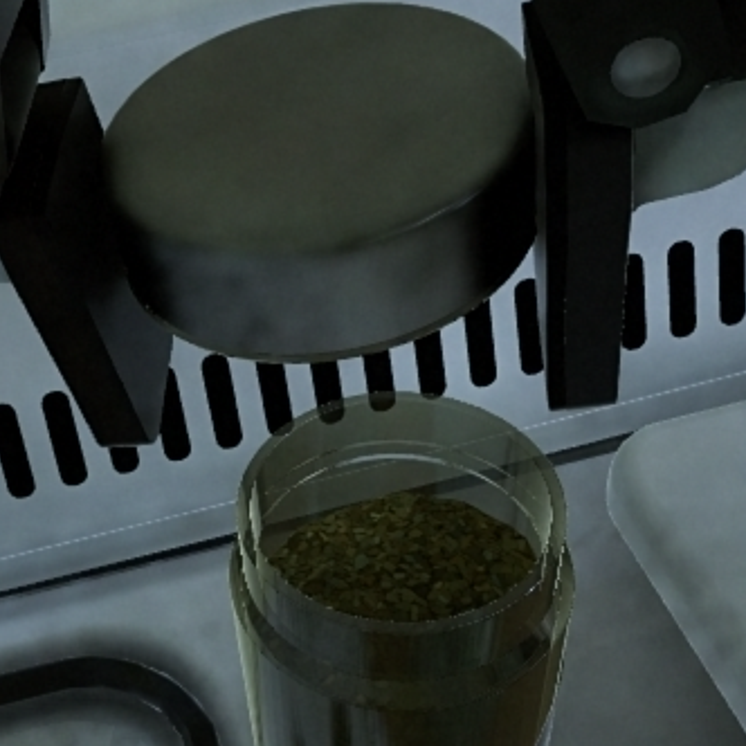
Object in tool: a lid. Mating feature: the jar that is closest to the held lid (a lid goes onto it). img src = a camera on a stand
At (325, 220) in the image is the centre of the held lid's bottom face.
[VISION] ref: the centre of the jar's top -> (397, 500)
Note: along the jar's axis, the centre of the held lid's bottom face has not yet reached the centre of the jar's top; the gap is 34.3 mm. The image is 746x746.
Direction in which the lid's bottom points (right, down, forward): [0.23, 0.65, 0.73]
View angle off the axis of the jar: 42°
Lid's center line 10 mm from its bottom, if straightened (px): (322, 140)
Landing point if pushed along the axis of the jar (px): (334, 439)

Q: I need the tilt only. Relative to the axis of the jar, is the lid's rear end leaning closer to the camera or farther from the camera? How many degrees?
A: Closer, 2°

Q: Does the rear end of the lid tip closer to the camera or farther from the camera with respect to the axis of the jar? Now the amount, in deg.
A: Closer, 2°

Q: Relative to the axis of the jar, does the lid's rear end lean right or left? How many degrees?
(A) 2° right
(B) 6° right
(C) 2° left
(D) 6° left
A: D

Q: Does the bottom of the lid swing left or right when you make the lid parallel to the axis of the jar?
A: Left

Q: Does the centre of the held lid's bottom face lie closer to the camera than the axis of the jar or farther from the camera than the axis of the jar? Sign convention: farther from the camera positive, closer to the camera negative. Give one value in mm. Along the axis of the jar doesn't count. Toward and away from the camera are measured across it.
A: +10.8
